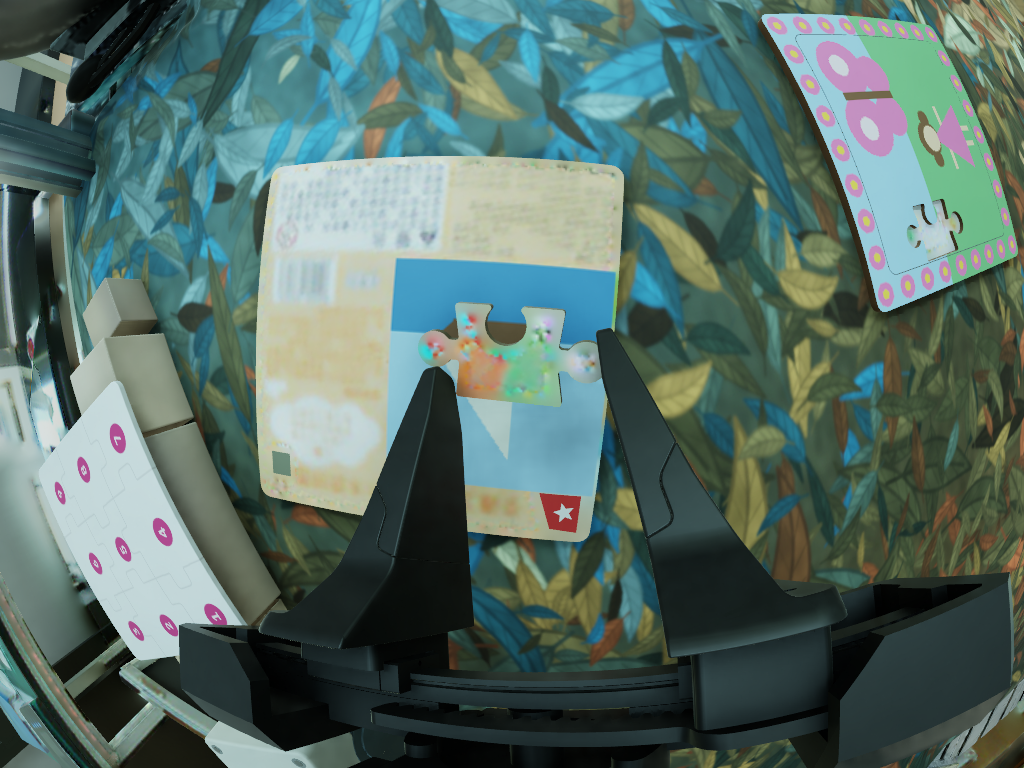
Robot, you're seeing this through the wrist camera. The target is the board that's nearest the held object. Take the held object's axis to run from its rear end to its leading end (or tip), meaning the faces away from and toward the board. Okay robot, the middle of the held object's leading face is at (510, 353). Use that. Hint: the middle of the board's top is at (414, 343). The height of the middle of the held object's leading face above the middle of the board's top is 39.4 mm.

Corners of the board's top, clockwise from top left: (272, 167), (625, 166), (588, 543), (261, 495)
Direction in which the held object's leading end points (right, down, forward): [0.21, -0.31, 0.93]
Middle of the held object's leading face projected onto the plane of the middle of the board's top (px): (519, 346)
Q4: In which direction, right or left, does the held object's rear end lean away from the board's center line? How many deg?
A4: 8° left
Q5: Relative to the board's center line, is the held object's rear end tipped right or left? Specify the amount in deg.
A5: 8° left
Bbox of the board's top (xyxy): [261, 166, 625, 543]
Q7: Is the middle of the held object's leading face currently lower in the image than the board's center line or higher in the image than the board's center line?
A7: Lower
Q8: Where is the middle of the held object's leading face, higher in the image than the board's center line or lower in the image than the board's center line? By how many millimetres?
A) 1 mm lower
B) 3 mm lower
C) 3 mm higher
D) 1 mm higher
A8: A
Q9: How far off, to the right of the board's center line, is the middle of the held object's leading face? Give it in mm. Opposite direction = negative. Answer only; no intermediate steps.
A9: 39
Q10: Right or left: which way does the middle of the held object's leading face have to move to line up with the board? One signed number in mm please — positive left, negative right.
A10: 39
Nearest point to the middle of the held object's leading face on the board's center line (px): (375, 350)
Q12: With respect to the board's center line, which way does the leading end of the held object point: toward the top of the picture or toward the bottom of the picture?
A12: Up
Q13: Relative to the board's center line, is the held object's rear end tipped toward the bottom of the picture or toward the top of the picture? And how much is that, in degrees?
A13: 11° down
